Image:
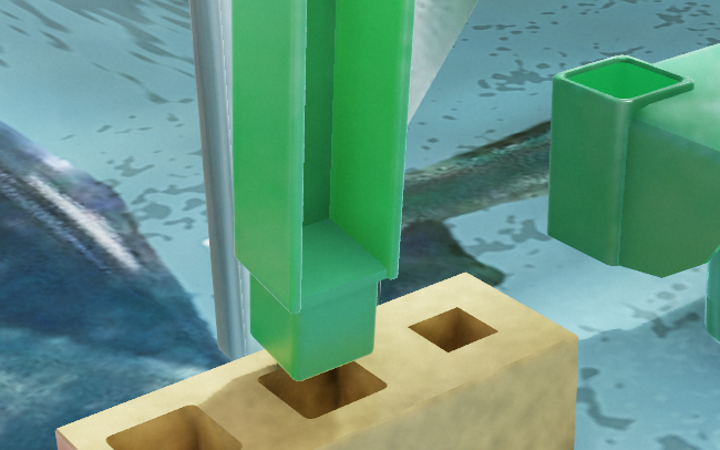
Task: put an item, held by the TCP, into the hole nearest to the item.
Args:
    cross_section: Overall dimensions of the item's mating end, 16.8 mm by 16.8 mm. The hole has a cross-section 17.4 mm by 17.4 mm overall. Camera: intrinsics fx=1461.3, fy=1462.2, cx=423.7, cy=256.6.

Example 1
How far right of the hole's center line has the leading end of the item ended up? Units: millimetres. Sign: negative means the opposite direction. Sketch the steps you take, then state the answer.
Lower end at (311, 345), hole at (322, 382)
Gap along the axis ≈ 5.4 mm
Pushed straight in, it lands at (313, 371)
Its miss has a component of 8.4 px left
Scale that way ≈ 5.63 px/mm
Offset = 8.4 / 5.63 = 1.5 mm
So: -1.5
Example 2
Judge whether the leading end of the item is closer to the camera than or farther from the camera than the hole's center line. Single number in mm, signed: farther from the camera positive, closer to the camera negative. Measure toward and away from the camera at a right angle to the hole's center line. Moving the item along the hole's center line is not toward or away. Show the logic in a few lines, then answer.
Lower end at (311, 345), hole at (322, 382)
Gap along the axis ≈ 5.4 mm
Pushed straight in, it lands at (313, 371)
Its miss has a component of 11.6 px farther from the camera
Scale that way ≈ 2.96 px/mm
Offset = 11.6 / 2.96 = 3.9 mm
So: 3.9
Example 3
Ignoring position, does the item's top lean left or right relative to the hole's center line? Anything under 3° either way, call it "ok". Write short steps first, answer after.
Lower end at (311, 345)
50 mm back along its center line: (317, 96)
If it were straight, that would be at (297, 79)
The difference has a component of 19.5 px right
At about 6.26 px/mm, that's 19.5 / 6.26 = 3.1 mm
Its top leans asin(3.1 / 50) = 4° that way, so its lower end points left
So: right
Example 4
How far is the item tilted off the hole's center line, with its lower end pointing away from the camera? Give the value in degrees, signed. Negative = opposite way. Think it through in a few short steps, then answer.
Lower end at (311, 345)
50 mm back along its center line: (317, 96)
If it were straight, that would be at (297, 79)
The difference has a component of 15.0 px closer to the camera
At about 2.19 px/mm, that's 15.0 / 2.19 = 6.8 mm
Its top leans asin(6.8 / 50) = 8° that way, so its lower end points farther from the camera
So: 8
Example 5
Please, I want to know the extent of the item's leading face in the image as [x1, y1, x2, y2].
[246, 306, 377, 387]
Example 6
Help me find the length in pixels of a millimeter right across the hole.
5.7
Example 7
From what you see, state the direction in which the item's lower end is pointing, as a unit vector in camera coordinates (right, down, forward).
[-0.06, 0.82, 0.57]
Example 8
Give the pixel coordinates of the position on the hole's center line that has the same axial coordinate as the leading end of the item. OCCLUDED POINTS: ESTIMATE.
(320, 356)
